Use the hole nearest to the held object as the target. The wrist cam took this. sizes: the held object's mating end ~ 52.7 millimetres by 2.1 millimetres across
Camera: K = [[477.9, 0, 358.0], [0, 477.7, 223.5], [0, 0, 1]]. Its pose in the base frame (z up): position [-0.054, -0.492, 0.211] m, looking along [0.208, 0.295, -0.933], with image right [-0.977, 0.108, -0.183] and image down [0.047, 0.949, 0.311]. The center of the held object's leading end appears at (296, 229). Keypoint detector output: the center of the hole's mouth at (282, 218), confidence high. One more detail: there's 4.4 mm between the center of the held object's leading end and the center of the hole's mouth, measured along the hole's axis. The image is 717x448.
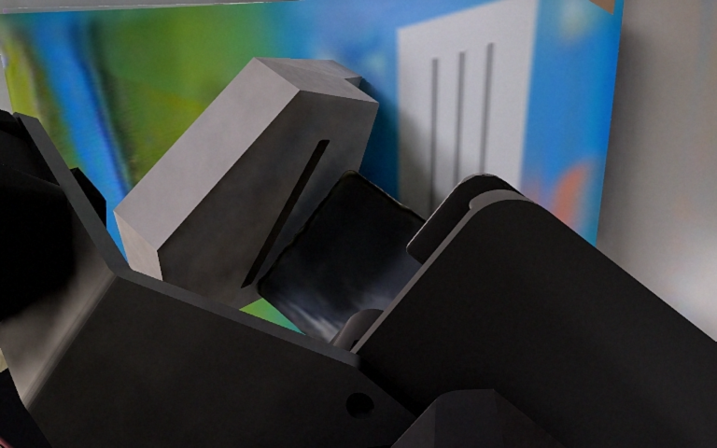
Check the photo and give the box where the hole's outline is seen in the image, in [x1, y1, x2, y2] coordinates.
[239, 139, 330, 289]

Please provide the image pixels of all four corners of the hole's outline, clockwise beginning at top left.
(320, 139), (330, 139), (251, 284), (239, 289)

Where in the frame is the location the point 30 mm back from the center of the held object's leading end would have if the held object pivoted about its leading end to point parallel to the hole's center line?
(370, 289)

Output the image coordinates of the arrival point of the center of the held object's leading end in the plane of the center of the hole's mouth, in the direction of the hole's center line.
(286, 221)

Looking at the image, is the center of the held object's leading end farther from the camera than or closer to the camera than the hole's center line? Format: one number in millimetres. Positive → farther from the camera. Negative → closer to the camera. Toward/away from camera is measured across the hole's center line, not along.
4.1

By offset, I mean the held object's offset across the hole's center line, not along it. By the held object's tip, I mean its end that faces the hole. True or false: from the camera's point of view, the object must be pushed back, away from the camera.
False

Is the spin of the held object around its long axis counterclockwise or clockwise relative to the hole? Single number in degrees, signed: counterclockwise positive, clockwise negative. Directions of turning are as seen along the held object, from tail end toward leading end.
-9

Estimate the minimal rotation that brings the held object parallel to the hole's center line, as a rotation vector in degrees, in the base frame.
[14, 15, 7]

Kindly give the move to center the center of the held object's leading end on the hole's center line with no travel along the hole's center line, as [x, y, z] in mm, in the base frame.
[-0.2, -2.0, 3.5]

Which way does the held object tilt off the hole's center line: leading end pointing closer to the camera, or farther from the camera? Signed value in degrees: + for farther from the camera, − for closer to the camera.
-21

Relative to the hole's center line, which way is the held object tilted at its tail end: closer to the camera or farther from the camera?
farther
